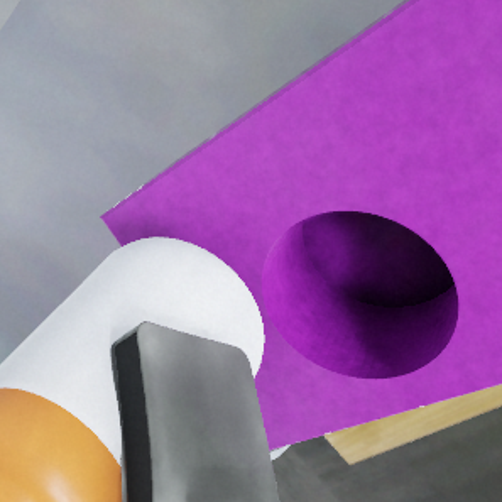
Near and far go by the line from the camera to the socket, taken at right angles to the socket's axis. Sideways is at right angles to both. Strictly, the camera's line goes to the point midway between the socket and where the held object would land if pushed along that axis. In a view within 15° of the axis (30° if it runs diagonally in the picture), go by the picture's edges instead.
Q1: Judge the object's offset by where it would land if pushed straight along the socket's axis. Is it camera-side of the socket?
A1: No.

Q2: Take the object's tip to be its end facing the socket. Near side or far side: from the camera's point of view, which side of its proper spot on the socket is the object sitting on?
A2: Far side

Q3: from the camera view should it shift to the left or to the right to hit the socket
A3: to the right
